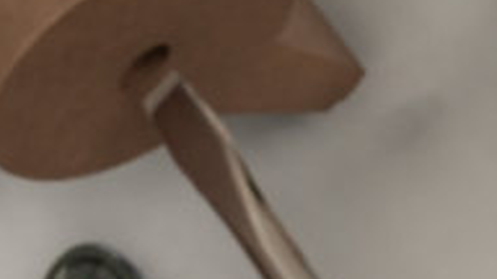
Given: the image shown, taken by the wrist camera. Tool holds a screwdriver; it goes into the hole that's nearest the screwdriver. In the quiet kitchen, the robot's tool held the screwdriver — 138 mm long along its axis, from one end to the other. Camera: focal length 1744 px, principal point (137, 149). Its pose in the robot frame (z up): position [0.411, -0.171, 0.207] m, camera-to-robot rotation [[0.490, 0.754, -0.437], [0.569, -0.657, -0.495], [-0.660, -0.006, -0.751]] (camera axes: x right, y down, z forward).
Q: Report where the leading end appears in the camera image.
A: (159, 86)
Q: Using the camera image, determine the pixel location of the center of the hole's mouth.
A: (144, 67)
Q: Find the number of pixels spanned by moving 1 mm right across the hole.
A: 8.2
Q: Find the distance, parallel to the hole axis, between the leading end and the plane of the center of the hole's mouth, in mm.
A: 4 mm
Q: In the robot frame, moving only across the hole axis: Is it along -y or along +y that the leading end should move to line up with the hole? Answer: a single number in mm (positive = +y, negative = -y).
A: -1
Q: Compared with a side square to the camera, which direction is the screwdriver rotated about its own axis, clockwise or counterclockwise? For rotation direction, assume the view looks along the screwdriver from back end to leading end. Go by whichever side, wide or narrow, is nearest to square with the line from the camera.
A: counterclockwise
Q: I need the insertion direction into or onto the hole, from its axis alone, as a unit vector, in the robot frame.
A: [-1.00, 0.00, 0.00]
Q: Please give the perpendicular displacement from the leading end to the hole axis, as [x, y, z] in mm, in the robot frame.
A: [0.0, -0.5, -0.4]
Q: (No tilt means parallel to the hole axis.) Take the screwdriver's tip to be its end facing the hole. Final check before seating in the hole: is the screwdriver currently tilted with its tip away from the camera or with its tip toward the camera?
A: It is tilted with its tip 4° away from the camera.
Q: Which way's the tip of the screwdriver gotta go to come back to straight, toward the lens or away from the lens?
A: Toward
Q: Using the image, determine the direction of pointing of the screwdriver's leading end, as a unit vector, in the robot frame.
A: [-1.00, -0.04, -0.06]
